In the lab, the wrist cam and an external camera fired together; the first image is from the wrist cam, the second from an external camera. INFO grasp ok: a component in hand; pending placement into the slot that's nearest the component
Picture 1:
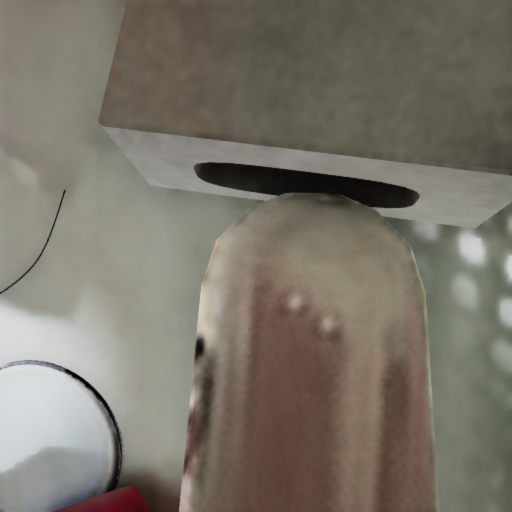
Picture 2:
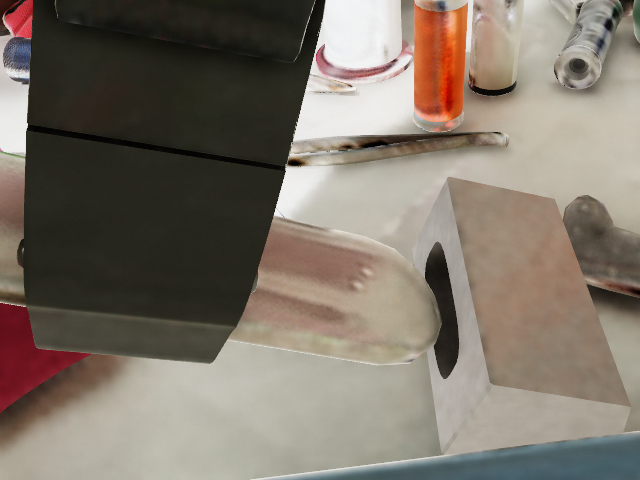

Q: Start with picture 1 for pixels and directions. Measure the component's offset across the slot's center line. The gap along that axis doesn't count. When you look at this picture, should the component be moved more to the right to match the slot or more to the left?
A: left
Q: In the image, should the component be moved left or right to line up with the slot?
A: Left
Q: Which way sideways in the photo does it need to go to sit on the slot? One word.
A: left
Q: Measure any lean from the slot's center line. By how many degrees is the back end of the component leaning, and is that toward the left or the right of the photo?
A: 6°, toward the right.
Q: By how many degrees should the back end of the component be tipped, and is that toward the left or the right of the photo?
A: 6°, toward the left.
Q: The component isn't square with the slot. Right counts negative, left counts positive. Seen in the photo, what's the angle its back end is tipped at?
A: -6°
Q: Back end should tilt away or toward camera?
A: away
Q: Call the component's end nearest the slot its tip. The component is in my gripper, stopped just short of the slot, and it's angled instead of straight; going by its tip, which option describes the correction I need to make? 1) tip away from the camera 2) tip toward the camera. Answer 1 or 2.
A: 2
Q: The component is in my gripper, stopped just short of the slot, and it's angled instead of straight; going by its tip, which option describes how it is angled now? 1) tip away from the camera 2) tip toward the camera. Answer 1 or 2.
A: 1
